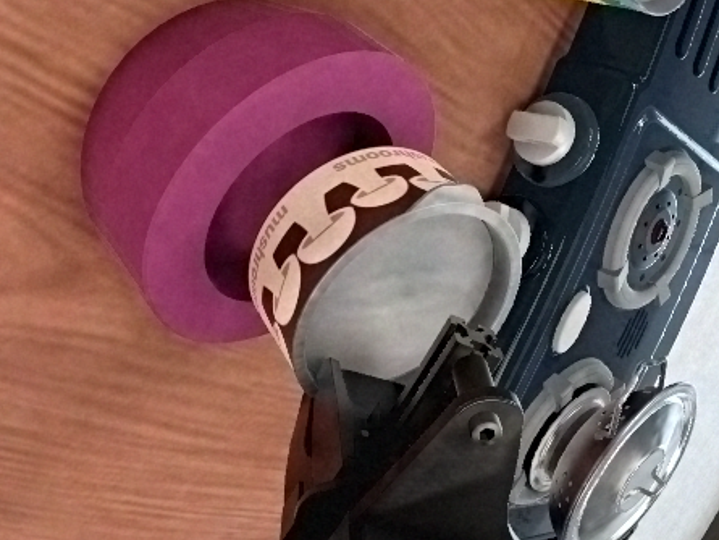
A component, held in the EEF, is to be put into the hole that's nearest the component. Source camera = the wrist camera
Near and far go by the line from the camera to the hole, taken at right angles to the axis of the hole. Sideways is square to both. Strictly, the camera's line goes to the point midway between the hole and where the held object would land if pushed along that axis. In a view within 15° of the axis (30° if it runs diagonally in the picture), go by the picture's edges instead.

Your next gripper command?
Swing the component's tail end 4.3 deg right and 16.0 deg farther from the camera, pivoting on its leading end. Shift the component 2.9 mm left and 4.2 mm closer to the camera. Then guide it straight in.
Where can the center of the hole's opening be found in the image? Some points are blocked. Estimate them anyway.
[305, 212]
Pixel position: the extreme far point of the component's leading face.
[409, 301]
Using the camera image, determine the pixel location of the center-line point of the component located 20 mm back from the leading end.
[392, 289]
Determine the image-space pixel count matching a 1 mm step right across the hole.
3.5
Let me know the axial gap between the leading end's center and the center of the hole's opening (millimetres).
18.1
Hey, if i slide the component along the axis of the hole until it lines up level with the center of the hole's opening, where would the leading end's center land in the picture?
[318, 211]
